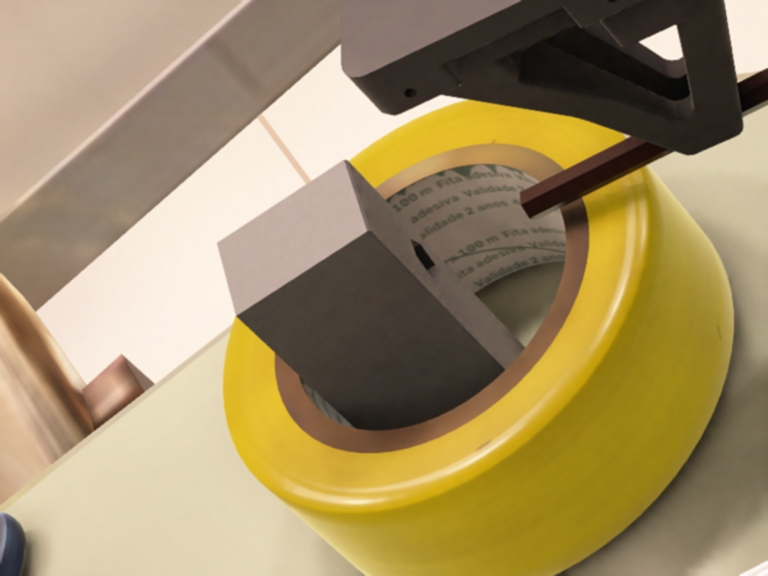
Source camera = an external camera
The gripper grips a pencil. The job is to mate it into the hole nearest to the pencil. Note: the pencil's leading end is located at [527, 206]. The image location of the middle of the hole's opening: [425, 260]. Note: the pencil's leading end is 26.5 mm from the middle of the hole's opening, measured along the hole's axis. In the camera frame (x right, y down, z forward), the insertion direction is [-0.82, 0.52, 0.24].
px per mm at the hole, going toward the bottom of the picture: 4.3

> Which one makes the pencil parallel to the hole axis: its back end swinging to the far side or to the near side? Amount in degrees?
13.1° to the far side

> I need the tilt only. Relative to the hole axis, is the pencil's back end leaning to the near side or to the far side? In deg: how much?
13.1° to the near side
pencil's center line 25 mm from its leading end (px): [619, 160]

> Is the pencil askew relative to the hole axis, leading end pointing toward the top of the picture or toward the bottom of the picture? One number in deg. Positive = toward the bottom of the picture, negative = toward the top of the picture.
-5.5

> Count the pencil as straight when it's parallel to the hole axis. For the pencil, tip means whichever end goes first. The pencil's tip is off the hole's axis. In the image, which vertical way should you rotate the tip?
Down
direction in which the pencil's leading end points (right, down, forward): [-0.80, 0.40, 0.45]

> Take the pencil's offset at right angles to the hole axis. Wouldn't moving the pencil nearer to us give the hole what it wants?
Yes

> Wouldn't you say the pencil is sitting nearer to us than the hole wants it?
No

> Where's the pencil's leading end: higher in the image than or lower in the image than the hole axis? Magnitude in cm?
0.21 cm lower

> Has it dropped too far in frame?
Yes
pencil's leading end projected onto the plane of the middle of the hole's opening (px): [433, 266]
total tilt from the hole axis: 14.2°
